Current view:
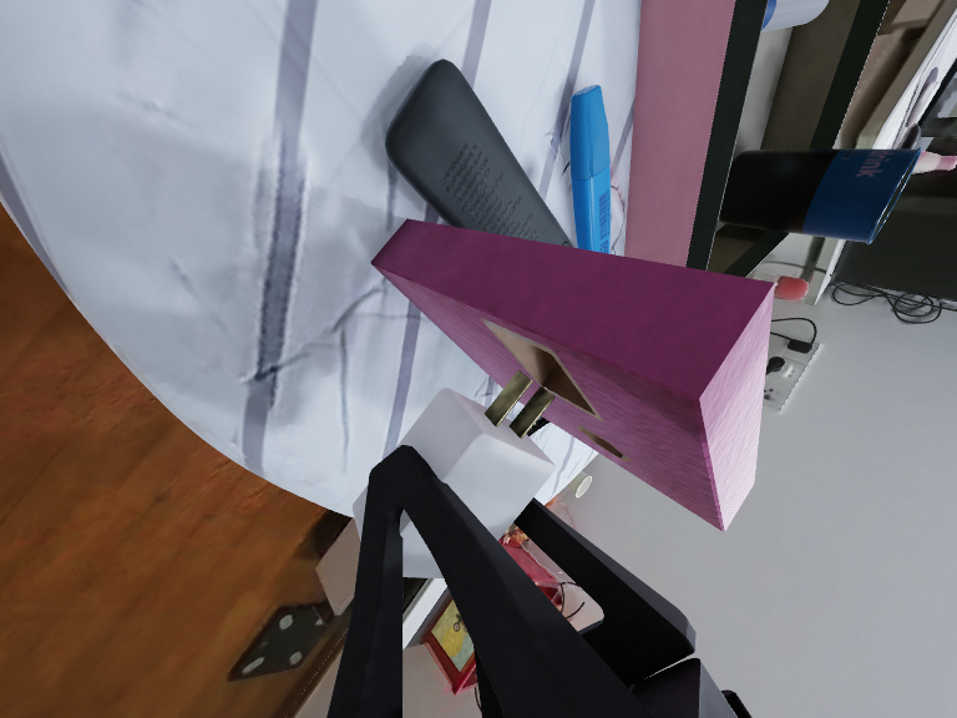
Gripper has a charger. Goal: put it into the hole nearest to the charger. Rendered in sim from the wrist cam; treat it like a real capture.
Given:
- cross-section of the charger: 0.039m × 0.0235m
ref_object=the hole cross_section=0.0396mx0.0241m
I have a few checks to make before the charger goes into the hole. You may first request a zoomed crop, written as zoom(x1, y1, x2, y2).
zoom(230, 240, 680, 690)
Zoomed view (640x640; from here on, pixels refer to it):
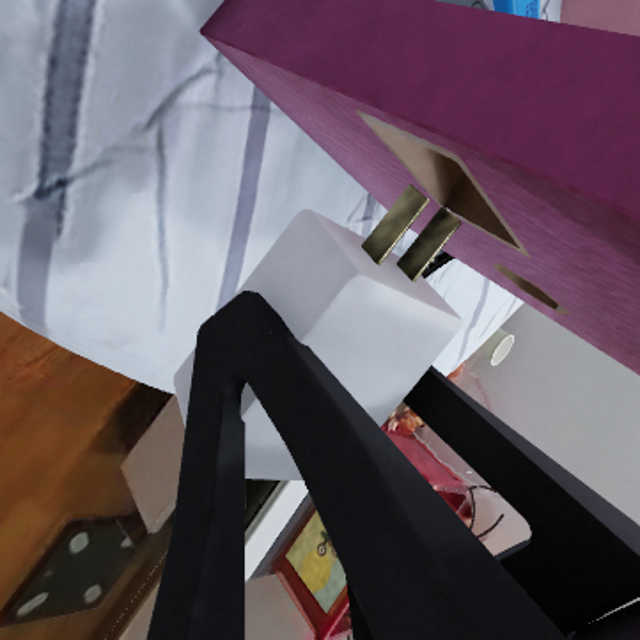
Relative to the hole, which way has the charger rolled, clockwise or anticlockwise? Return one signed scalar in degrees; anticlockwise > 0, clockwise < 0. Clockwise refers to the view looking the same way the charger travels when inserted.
5
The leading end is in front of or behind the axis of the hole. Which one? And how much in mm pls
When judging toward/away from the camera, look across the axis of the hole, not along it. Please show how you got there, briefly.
Leading end at x=436, y=203, hole at x=448, y=188
Gap along the axis ≈ 4.5 mm
Pushed straight in, it lands at x=449, y=186
Its miss has a component of 2.3 px toward the viewer
Scale that way ≈ 0.95 px/mm
Offset = 2.3 / 0.95 = 2.4 mm
Final answer: 2.4 mm in front
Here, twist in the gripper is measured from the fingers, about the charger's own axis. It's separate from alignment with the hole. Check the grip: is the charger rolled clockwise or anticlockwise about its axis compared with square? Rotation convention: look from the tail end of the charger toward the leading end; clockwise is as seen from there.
anticlockwise
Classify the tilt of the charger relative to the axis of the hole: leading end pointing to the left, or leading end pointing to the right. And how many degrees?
2° right
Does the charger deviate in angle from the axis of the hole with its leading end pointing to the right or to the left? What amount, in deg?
2° right
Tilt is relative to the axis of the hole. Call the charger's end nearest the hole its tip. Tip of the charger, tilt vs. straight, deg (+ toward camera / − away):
12°
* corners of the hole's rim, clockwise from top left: x=367, y=120, x=456, y=161, x=521, y=249, x=442, y=206
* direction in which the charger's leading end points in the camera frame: [0.61, -0.79, -0.09]
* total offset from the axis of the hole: 2.5 mm
